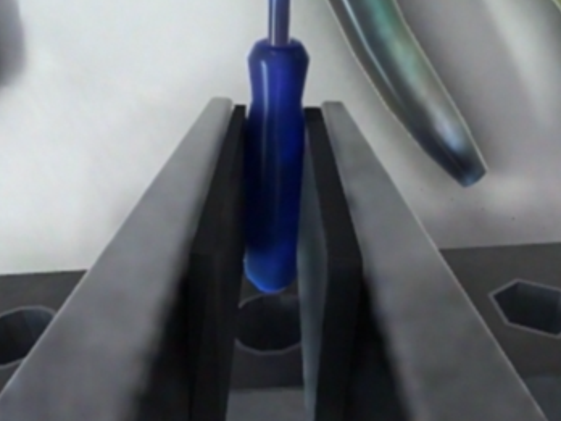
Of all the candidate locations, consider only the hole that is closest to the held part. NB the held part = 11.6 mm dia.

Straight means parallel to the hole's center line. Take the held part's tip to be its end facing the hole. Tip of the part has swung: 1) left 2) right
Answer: 1
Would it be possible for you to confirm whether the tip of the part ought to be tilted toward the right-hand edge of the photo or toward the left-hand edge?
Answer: It ought to be tilted toward the right-hand edge.
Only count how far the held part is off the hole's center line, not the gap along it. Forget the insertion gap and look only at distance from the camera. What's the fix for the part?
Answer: Move it toward the camera.
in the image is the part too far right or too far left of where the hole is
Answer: too far right
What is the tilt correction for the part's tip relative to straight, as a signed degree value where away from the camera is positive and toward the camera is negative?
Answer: -9°
